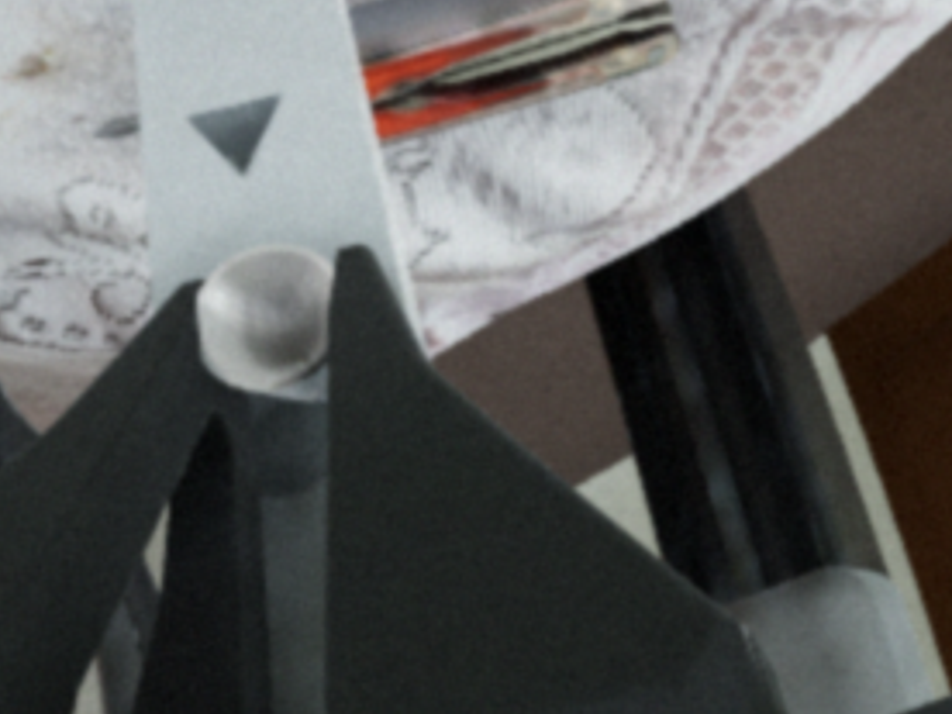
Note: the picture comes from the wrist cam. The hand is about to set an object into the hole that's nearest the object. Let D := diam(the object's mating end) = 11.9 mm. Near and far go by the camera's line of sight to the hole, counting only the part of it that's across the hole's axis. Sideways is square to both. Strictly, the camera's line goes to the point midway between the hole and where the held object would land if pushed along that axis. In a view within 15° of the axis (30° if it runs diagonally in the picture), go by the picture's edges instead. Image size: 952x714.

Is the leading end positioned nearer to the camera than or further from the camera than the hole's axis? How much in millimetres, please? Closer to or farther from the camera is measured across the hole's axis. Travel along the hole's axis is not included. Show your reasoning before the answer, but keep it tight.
Leading end at x=310, y=377, hole at x=279, y=428
Gap along the axis ≈ 0.6 mm
Pushed straight in, it lands at x=312, y=379
Its miss has a component of 25.6 px further from the camera
Scale that way ≈ 8.01 px/mm
Offset = 25.6 / 8.01 = 3.2 mm
=> Further, 3.2 mm
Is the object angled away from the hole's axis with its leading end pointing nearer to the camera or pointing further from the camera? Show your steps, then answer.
Leading end at x=310, y=377
10 mm back along its center line: x=290, y=346
If it were straight, that would be at x=290, y=342
The difference has a component of 3.4 px nearer to the camera
At about 8.4 px/mm, that's 3.4 / 8.4 = 0.4 mm
Its back end leans asin(0.4 / 10) = 2° that way, so its leading end points further from the camera
=> Further
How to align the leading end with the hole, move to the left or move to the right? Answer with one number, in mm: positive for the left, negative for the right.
6.0
